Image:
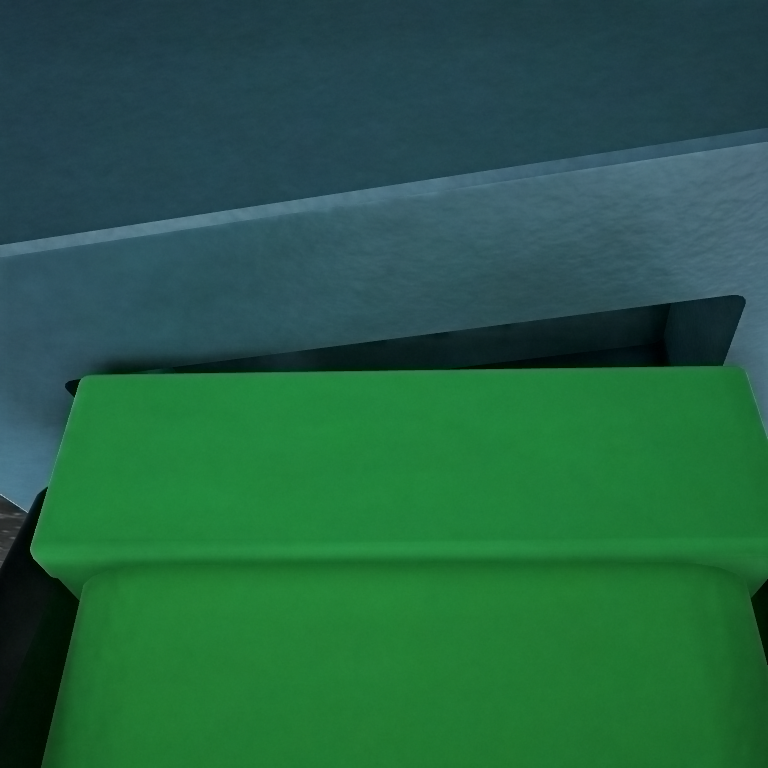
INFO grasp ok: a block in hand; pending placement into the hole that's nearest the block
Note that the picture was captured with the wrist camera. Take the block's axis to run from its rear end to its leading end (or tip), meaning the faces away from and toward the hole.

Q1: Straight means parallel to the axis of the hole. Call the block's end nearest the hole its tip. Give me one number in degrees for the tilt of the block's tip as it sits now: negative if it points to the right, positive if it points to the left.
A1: -3°
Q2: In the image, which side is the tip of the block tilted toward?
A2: Right
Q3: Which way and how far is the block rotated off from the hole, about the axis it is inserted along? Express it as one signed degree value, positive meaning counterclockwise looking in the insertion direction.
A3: -8°
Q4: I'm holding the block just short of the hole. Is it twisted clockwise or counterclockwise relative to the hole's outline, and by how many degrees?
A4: Clockwise, 8 degrees.
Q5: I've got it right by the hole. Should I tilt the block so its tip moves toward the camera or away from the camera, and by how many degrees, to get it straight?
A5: Tip toward the camera, 5°
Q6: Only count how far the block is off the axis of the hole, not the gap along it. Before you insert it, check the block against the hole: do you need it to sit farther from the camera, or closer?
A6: Farther
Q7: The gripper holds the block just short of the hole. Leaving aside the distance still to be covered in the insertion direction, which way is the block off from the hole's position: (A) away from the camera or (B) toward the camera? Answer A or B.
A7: B
